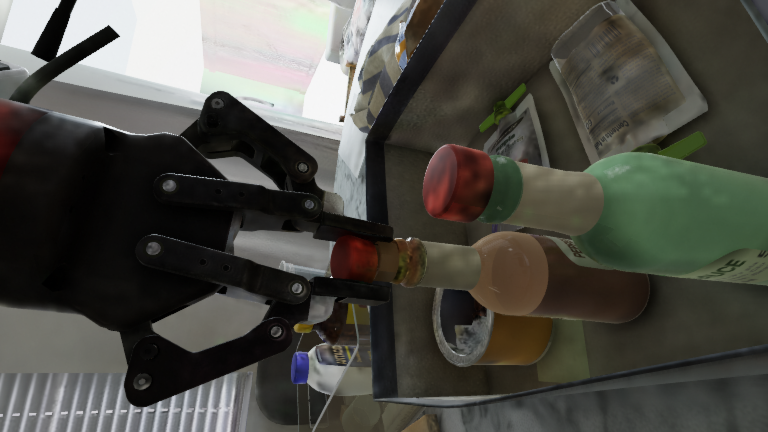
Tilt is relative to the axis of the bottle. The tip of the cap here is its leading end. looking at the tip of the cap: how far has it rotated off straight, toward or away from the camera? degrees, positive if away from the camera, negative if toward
+13°

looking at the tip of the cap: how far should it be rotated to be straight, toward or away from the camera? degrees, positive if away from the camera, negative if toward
-13°

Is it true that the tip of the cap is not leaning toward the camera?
Yes

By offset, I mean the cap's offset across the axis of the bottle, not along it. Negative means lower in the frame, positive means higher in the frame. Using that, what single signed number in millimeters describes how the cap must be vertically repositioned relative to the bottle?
+3 mm

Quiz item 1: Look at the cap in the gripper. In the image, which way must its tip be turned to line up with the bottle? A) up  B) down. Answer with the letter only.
A

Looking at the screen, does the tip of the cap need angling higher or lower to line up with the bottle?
Higher
